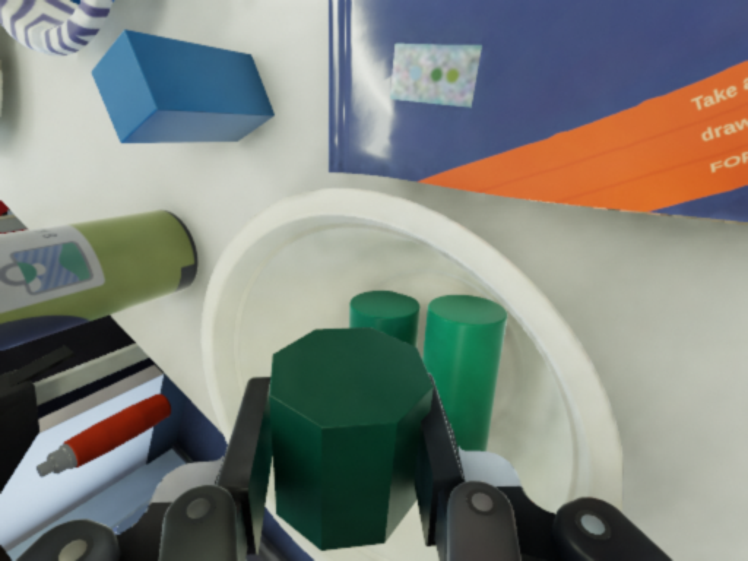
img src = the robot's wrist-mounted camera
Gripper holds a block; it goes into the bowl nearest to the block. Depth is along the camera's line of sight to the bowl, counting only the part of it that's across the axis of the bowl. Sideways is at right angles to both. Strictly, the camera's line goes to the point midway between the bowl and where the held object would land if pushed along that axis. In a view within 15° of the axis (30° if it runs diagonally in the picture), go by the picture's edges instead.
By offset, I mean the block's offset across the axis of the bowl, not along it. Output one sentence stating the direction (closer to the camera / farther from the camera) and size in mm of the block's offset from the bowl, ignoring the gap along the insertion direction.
The block is 24.6 mm closer to the camera.

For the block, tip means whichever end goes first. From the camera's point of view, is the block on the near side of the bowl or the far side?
The near side.

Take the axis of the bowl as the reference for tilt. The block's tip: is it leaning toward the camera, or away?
toward

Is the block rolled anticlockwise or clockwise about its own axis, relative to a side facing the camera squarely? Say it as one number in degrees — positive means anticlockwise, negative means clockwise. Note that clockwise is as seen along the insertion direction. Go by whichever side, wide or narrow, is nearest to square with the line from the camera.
+31.7

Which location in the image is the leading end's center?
[388, 393]

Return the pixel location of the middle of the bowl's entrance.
[356, 425]

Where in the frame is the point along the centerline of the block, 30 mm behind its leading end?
[319, 456]

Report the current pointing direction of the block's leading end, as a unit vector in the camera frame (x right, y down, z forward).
[0.59, -0.32, 0.74]

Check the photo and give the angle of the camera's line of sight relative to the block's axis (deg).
48.9 degrees

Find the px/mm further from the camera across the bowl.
2.1

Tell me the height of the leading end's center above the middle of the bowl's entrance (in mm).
4.9 mm

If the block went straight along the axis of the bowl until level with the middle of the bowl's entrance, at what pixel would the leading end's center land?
[396, 385]

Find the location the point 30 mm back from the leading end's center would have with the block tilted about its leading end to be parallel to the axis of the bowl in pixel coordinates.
[326, 452]
